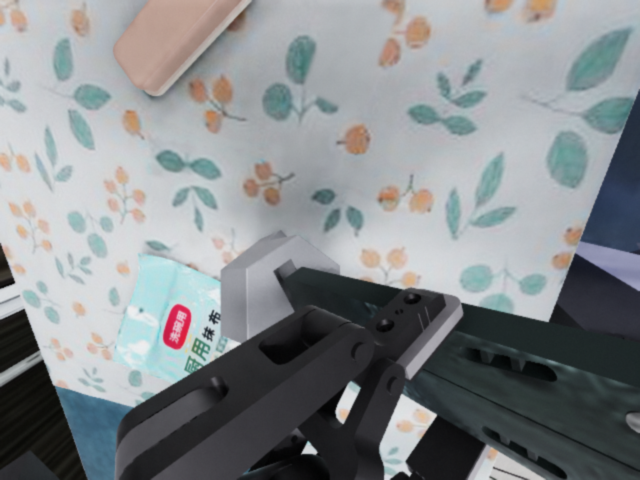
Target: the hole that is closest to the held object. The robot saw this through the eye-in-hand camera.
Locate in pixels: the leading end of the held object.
(305, 304)
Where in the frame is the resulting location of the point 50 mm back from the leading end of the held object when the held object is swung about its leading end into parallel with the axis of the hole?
(352, 309)
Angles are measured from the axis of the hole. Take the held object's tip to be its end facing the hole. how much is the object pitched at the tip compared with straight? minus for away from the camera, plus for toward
-2°
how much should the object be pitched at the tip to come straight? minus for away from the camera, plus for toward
+2°
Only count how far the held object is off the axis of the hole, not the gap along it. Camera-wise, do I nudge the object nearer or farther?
nearer
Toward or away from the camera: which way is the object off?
Away from the camera
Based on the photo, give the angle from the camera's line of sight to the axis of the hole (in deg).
36°
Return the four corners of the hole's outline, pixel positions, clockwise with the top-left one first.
(273, 271), (290, 258), (325, 325), (310, 341)
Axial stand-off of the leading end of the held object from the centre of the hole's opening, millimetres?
4.4 mm
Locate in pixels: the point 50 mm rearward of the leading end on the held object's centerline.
(348, 322)
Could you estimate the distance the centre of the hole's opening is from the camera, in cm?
22.6 cm
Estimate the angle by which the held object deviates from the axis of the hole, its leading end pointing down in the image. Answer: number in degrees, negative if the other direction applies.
-9
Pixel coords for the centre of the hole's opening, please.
(300, 300)
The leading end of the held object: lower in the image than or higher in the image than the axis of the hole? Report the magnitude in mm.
lower, 2.8 mm
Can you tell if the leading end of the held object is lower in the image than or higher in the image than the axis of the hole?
lower
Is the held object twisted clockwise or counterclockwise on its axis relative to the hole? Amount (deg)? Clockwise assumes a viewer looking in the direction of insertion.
0°
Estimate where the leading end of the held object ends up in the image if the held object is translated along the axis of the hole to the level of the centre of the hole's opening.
(302, 303)
